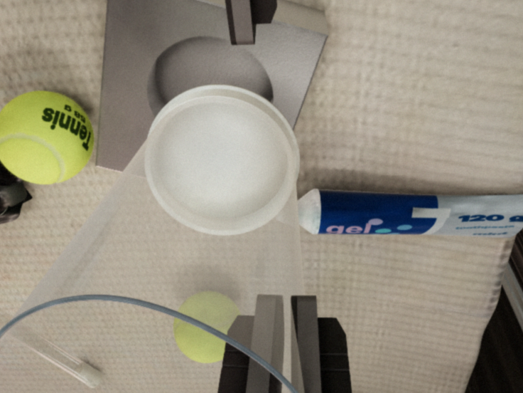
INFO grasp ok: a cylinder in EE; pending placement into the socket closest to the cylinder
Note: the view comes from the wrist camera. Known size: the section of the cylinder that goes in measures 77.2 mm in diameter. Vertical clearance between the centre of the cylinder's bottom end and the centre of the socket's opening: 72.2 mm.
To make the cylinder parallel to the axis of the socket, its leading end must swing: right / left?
left
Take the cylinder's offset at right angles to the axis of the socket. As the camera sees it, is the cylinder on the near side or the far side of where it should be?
the near side
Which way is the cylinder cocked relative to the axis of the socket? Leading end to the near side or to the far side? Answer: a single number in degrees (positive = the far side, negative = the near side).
11
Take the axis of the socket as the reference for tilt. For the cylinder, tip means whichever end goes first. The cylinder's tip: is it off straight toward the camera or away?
Away, by 11°.
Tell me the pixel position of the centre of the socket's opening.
(210, 98)
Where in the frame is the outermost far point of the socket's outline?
(198, 149)
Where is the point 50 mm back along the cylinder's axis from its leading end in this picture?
(206, 206)
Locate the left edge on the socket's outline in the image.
(147, 82)
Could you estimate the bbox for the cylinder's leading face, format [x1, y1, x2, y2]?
[147, 83, 299, 225]
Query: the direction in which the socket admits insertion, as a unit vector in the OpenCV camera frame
[0.07, -0.61, 0.79]
